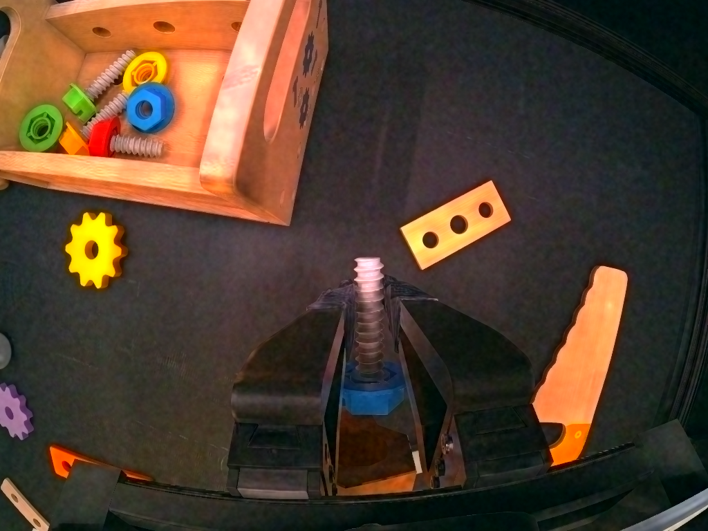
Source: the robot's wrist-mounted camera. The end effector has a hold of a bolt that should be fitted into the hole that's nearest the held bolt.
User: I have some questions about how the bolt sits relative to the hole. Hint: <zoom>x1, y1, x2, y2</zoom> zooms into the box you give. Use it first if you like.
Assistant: <zoom>180, 201, 510, 531</zoom>
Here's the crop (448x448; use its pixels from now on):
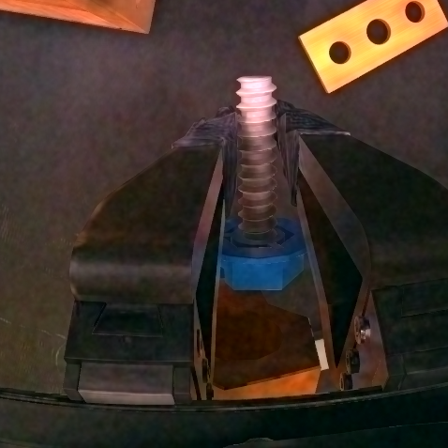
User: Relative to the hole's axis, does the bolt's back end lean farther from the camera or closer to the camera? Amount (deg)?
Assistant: 4 degrees closer
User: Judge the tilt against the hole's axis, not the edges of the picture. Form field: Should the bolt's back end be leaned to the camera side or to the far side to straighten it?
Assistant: The back end should be leaned 4° to the far side.
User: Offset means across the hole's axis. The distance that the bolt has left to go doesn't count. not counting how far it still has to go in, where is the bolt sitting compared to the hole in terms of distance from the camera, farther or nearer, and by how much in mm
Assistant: farther, 1.9 mm
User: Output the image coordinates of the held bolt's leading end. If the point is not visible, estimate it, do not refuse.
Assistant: [257, 272]
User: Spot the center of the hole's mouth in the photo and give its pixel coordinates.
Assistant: [228, 330]
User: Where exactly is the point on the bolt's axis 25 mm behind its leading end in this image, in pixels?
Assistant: [257, 196]
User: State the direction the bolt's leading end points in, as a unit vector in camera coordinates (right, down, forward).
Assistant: [0.02, 1.00, 0.09]
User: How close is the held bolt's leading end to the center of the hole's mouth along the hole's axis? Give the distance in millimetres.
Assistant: 21.0 mm
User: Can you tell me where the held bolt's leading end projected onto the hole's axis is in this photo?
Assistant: [237, 272]
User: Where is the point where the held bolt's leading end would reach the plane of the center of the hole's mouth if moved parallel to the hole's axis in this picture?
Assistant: [248, 330]
